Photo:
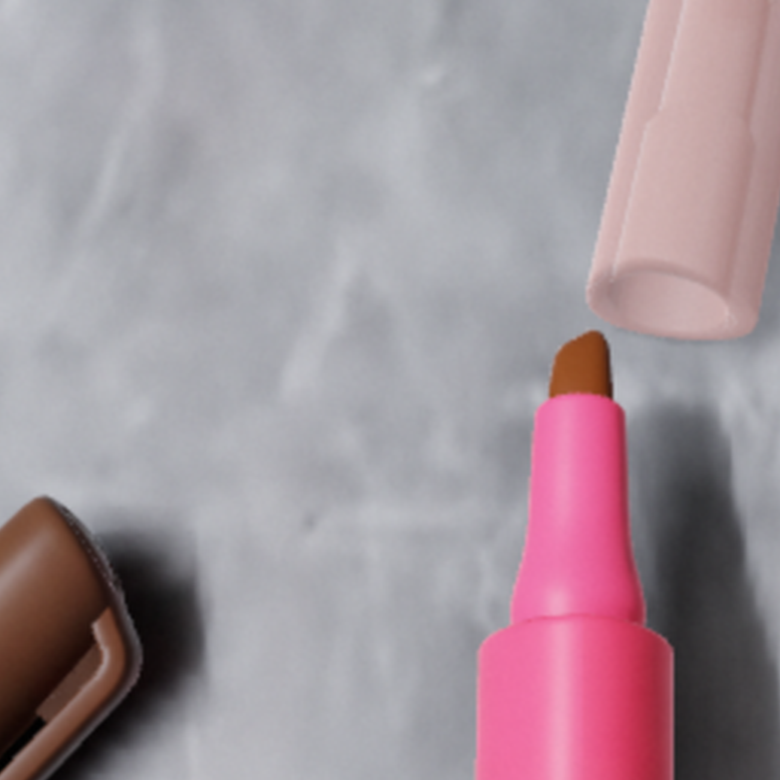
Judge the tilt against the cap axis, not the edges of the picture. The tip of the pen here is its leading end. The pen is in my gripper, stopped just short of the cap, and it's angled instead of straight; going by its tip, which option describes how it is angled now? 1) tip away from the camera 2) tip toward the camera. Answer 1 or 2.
1

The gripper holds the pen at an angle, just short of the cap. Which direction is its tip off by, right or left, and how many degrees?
Left, 10 degrees

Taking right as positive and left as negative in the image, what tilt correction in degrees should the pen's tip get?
10°

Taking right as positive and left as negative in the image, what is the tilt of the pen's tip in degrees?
-10°

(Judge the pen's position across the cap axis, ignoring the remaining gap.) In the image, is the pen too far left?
Yes

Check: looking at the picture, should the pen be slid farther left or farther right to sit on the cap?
Farther right

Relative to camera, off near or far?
Near

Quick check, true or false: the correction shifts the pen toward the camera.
False
